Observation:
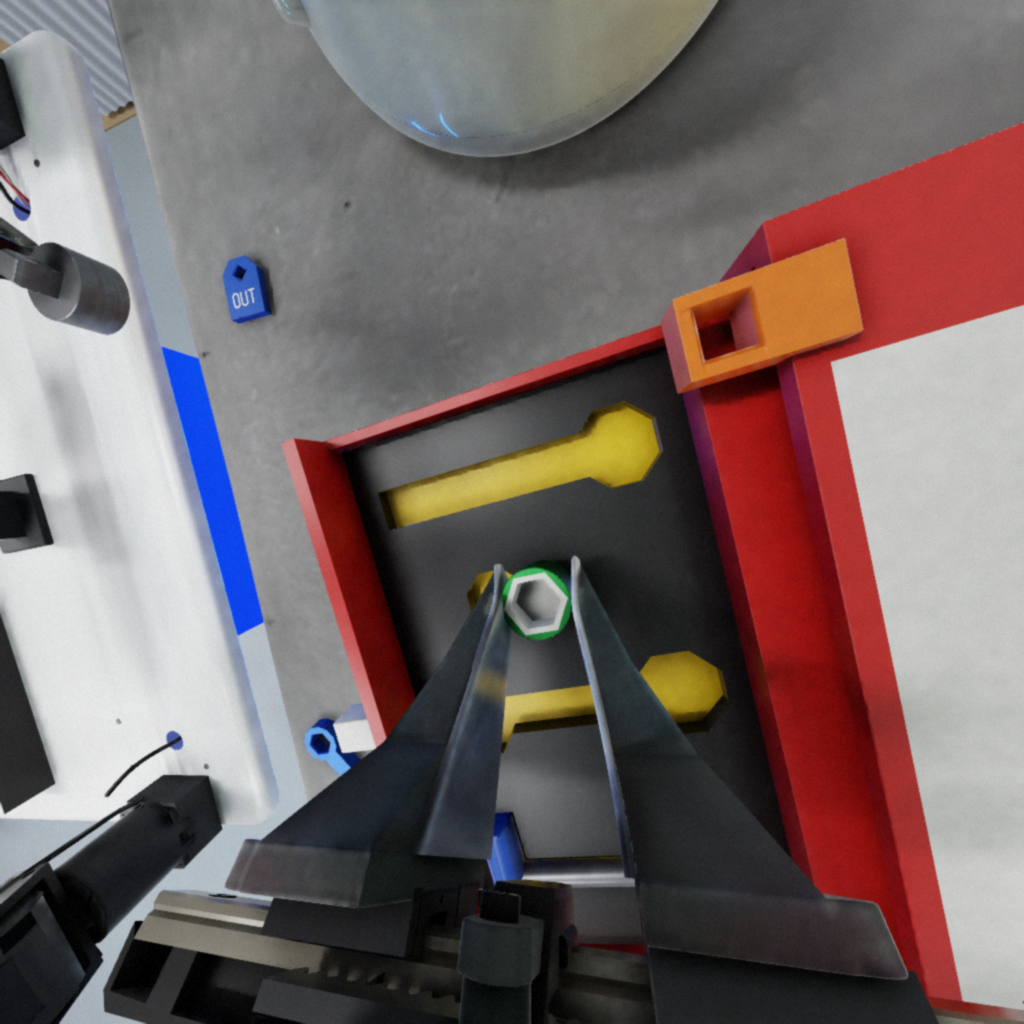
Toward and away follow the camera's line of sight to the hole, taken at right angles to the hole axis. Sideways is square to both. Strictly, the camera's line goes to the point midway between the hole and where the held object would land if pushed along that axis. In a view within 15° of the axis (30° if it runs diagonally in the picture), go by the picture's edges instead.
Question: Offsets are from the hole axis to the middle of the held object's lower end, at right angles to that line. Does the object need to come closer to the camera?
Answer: No.

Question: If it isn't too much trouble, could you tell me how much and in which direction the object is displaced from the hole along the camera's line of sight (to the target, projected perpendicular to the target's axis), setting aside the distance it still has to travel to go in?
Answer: 14 mm toward the camera

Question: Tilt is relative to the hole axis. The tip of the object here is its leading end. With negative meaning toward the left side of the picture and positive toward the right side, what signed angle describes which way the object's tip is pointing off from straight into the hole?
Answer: +5°

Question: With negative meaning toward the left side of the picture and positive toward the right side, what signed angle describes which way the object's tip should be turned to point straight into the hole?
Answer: -5°

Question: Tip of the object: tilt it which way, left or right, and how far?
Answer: 5° to the left

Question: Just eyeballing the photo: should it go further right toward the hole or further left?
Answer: It should go further left.

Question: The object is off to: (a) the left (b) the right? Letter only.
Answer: b

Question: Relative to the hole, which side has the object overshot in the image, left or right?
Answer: Right

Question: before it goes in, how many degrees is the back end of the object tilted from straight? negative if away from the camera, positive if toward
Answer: +7°

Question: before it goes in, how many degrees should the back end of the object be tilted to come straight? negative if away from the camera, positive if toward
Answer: -7°

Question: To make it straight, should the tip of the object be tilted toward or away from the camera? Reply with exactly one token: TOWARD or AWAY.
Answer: TOWARD
